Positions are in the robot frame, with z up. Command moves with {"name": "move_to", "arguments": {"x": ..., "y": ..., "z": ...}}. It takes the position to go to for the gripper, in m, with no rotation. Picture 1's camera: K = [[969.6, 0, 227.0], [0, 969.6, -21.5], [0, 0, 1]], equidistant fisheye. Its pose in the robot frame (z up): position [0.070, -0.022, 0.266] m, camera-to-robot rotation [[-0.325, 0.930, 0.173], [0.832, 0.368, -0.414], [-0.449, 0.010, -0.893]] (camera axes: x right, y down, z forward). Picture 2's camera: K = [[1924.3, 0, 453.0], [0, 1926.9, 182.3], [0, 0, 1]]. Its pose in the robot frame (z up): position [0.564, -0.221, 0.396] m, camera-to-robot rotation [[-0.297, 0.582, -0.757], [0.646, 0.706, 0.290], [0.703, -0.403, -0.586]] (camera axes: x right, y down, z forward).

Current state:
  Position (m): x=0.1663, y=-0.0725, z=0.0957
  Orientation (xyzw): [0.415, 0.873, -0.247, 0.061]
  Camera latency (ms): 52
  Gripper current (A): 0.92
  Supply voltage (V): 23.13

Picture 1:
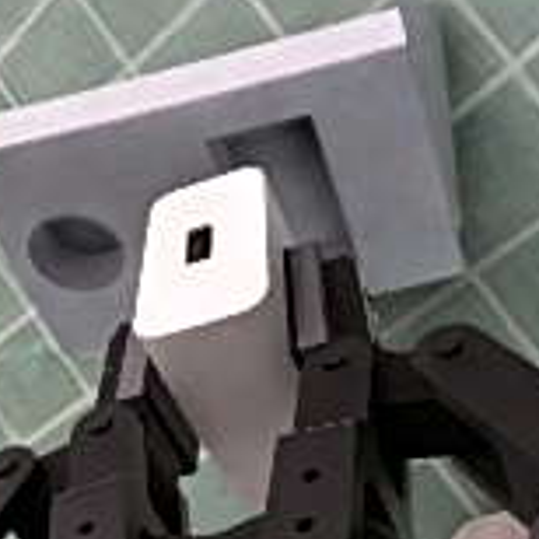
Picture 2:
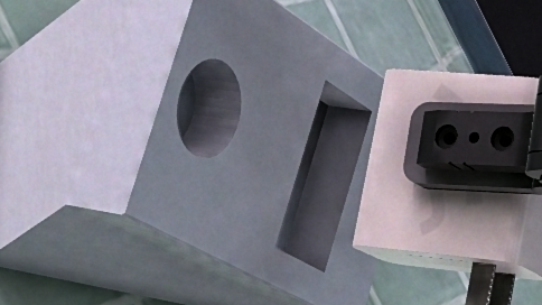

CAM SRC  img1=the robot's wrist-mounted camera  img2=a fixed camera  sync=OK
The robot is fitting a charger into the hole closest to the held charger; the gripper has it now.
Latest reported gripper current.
0.92 A

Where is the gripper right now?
x=0.1663, y=-0.0725, z=0.0957
